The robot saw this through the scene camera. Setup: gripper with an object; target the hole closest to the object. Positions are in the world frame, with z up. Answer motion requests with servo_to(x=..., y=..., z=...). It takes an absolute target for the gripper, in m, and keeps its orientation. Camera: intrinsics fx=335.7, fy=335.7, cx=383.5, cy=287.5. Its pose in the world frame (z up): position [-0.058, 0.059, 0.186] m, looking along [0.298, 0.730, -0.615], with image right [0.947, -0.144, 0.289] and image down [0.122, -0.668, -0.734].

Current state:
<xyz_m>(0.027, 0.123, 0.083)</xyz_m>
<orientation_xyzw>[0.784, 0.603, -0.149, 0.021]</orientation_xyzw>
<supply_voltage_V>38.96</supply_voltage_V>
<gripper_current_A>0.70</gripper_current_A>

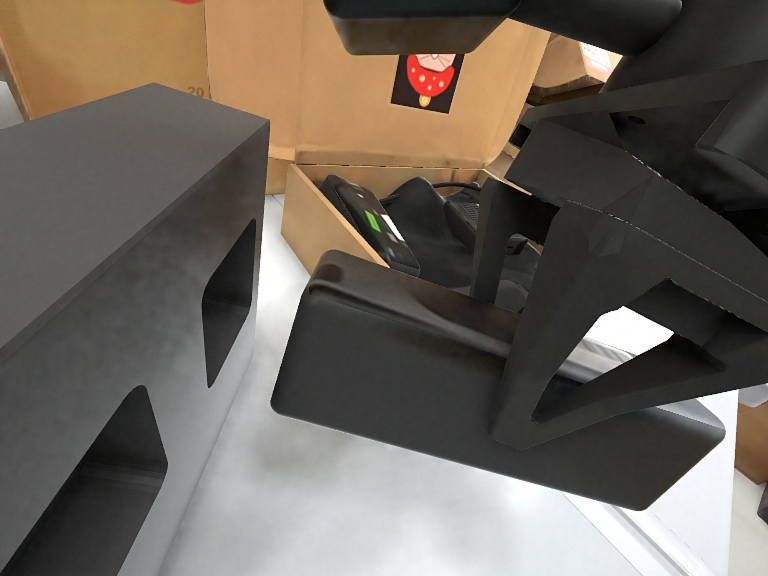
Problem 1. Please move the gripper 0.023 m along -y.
servo_to(x=0.027, y=0.100, z=0.083)
